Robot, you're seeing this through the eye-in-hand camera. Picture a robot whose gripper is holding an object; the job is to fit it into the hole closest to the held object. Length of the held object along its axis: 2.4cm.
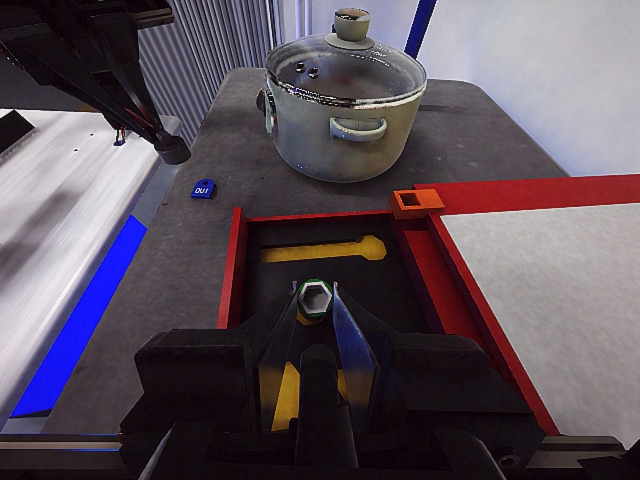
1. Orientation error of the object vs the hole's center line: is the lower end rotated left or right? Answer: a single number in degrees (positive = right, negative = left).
0

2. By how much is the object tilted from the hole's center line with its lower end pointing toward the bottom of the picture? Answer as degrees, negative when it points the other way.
-5

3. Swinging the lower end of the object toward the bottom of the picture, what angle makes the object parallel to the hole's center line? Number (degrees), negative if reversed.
5
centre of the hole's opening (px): x=309, y=306
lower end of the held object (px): x=314, y=304
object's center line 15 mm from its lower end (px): x=314, y=299
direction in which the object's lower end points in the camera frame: [-0.05, 0.46, 0.89]
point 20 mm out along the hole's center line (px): x=310, y=298

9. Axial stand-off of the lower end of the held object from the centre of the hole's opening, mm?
Unclear when looking along the axis: probably 0 to 13 mm. A side view would settle it.
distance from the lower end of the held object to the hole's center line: 3.0 mm
